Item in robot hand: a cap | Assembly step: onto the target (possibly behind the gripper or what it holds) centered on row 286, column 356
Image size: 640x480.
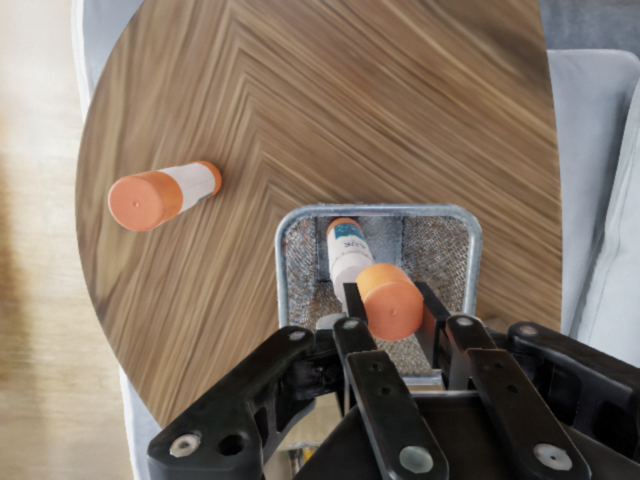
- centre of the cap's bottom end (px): [381, 290]
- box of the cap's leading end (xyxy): [352, 262, 410, 317]
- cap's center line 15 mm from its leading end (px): [388, 303]
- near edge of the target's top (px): [349, 266]
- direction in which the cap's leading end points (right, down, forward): [-0.02, -0.22, 0.98]
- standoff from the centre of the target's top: 15.0 mm
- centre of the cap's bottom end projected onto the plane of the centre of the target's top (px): [376, 278]
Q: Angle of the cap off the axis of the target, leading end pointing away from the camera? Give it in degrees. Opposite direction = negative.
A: 3.5
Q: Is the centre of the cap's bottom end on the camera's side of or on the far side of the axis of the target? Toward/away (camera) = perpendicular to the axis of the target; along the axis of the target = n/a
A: camera's side
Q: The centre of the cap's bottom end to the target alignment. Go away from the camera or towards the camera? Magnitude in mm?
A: 1.2 mm away
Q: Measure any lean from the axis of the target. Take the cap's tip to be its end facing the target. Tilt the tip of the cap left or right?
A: Right
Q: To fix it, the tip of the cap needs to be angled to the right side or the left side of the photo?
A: It needs to be angled to the right side.
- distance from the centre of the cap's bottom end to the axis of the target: 11.3 mm
